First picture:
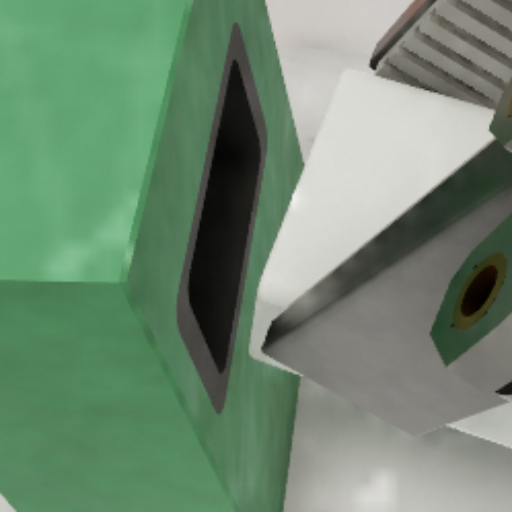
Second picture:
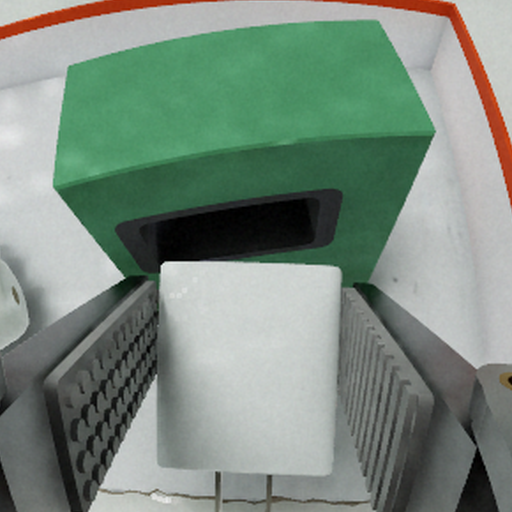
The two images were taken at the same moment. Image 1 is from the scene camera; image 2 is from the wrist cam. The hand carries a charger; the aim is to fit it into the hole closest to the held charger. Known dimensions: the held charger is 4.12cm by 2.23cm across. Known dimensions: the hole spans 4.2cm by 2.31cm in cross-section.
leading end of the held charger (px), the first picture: [295, 209]
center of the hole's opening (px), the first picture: [228, 213]
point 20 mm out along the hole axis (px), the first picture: [369, 213]
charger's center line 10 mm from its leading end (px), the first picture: [362, 230]
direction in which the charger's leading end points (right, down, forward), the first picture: [-0.93, -0.30, 0.19]
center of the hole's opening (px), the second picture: [232, 233]
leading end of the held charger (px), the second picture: [252, 269]
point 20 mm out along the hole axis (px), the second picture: [243, 309]
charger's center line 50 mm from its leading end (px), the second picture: [244, 472]
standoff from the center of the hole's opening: 8.7 mm
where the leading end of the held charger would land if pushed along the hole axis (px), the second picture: [247, 238]
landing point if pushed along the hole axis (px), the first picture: [237, 209]

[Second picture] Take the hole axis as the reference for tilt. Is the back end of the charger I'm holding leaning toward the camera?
No.

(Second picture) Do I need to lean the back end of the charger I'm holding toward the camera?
Yes.

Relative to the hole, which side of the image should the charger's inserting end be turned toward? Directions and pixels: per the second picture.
Left

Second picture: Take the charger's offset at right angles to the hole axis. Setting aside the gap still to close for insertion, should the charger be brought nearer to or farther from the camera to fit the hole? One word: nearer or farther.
nearer

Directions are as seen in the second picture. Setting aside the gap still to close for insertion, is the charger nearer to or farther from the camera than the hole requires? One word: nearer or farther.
farther
